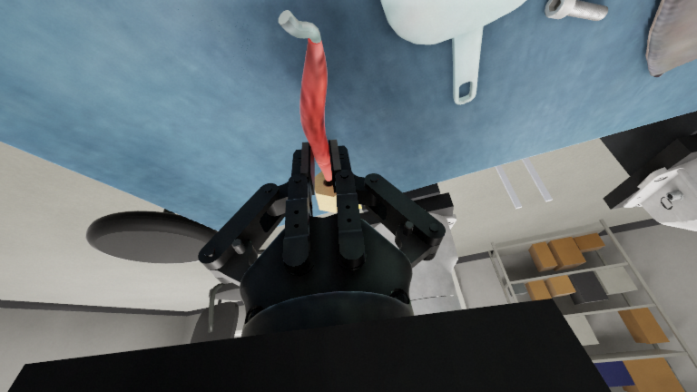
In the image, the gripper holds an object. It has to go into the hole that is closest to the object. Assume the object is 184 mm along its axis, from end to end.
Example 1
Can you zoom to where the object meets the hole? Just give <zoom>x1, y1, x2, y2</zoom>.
<zoom>300, 110, 400, 210</zoom>
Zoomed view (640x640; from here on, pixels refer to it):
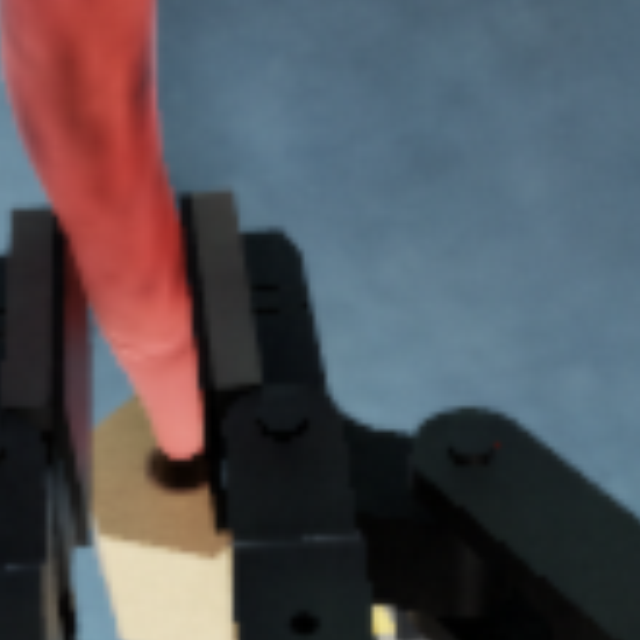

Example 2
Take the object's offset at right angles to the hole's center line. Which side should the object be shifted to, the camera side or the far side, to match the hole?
The camera side, 1.8 mm.

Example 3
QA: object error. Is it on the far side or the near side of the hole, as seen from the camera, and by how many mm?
Far side, 1.8 mm

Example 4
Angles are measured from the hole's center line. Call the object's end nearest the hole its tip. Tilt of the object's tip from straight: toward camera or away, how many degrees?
Away, 15.7°
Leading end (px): [180, 435]
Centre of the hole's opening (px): [184, 465]
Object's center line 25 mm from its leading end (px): [171, 383]
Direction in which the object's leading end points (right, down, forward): [-0.02, 0.25, 0.97]
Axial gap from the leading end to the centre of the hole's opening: 6.1 mm
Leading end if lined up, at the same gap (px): [182, 444]
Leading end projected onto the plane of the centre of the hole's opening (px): [183, 456]
